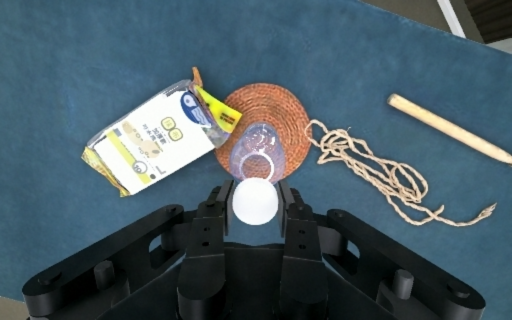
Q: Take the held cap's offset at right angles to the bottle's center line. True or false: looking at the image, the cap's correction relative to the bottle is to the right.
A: False
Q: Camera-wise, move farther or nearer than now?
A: Nearer
